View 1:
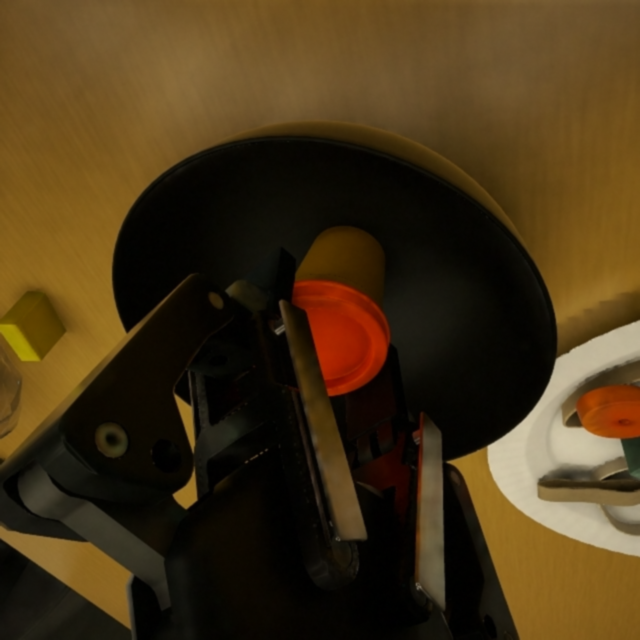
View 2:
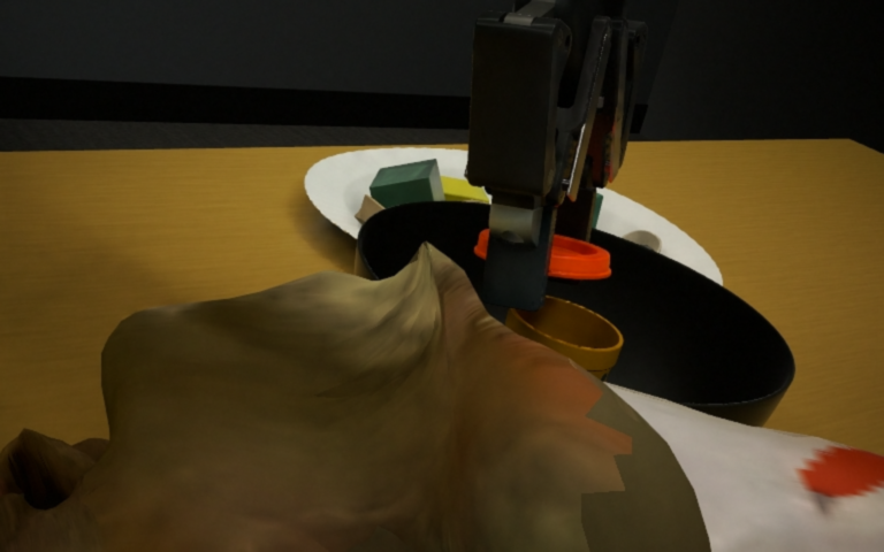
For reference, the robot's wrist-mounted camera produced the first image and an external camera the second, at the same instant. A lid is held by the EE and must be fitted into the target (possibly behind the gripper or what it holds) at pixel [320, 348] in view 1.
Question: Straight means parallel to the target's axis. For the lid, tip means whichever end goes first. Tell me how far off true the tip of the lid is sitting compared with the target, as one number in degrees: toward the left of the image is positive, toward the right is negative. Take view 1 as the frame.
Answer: 11°

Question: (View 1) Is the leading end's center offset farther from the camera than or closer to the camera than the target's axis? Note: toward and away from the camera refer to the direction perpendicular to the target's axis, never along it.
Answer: closer

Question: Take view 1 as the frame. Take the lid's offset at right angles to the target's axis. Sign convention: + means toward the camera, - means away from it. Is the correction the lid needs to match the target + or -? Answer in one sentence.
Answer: The correction is -.

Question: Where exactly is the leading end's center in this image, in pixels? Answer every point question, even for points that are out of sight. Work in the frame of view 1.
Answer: (316,336)

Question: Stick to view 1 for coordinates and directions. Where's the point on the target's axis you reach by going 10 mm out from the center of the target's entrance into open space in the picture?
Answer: (315,366)

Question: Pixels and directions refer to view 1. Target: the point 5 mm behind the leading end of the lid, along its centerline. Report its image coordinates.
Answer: (316,346)

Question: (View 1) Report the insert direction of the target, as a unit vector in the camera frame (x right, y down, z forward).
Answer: [0.20, -0.67, 0.72]

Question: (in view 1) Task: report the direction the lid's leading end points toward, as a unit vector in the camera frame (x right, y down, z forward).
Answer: [0.01, -0.69, 0.73]

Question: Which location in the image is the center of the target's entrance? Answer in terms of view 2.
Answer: (576,296)

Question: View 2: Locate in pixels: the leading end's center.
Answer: (542,263)

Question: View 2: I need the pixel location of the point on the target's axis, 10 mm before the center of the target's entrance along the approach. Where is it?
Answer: (583,272)

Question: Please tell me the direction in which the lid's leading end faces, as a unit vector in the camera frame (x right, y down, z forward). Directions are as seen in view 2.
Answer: [-0.17, 0.97, 0.18]

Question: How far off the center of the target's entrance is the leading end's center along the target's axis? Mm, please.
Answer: 12 mm

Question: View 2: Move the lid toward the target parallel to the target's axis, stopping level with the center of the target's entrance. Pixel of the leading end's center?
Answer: (533,292)

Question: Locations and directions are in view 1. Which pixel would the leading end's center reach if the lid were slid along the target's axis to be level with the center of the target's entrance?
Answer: (323,314)

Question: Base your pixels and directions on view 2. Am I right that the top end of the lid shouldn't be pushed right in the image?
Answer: No

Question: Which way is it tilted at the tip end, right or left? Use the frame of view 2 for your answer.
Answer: right
